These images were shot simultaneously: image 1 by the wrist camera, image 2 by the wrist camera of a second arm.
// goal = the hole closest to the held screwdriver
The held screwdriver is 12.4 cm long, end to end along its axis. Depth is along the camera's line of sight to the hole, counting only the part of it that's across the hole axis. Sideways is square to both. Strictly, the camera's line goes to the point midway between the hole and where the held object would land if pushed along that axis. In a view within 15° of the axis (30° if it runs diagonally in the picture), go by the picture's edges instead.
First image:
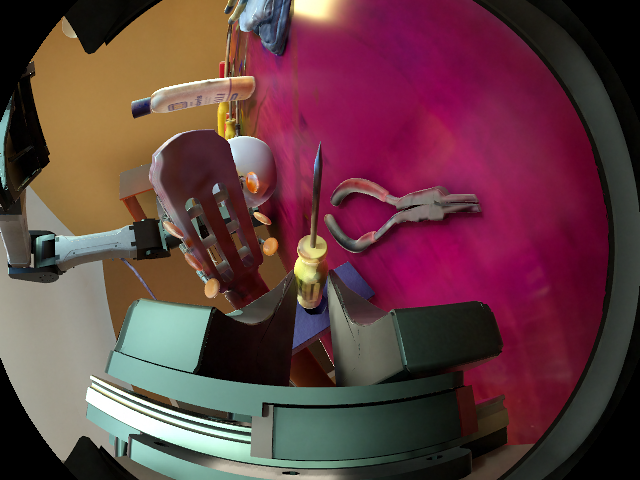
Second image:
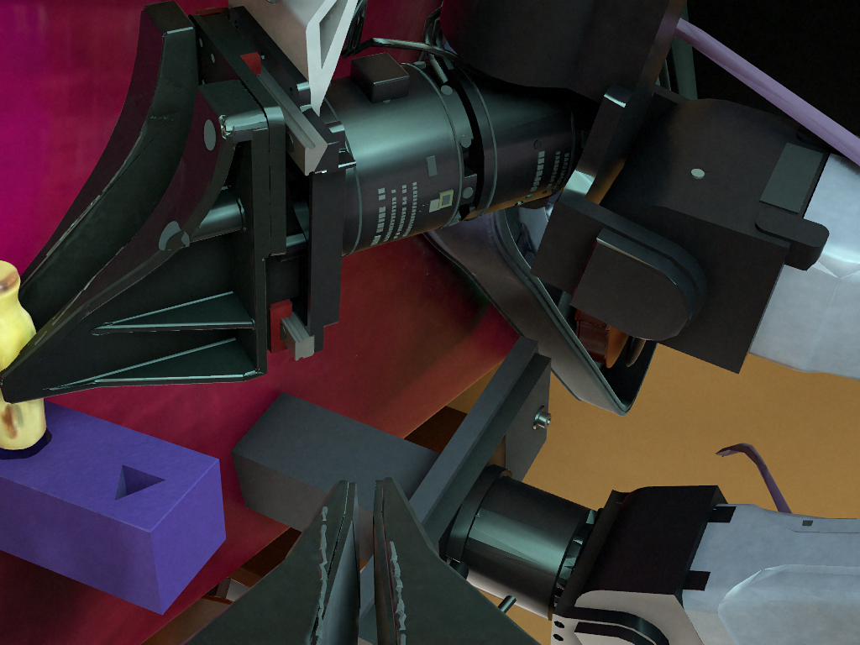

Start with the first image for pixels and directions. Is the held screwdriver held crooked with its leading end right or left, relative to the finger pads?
left
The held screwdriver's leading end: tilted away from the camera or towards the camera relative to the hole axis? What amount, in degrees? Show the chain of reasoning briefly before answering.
If it were straight, the held screwdriver would be seen about 26° from end-on
It's seen about 23° from end-on
Its rear end leans 26 - 23 = 3° towards the camera, so its leading end points away from the camera
=> 3° away
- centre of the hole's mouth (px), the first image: (314, 302)
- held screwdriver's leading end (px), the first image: (309, 298)
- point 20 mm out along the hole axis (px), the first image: (319, 291)
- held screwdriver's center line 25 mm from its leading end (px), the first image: (310, 283)
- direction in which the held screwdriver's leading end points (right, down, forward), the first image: [-0.06, 0.61, 0.79]
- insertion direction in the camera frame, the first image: [-0.20, 0.61, 0.77]
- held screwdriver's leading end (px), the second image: (18, 433)
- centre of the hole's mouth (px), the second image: (19, 440)
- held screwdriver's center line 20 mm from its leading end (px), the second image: (10, 389)
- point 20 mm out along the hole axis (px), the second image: (8, 393)
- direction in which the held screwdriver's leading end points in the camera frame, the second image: [-0.14, 0.77, 0.63]
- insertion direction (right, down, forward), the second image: [-0.05, 0.84, 0.54]
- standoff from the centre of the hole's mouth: 6.7 mm
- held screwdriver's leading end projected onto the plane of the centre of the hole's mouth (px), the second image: (22, 448)
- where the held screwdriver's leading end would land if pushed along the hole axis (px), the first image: (308, 302)
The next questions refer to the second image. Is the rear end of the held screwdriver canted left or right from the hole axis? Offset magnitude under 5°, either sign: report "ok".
ok
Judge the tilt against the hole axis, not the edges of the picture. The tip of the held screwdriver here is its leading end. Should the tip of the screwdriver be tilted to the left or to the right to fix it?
The tip should be tilted to the right.
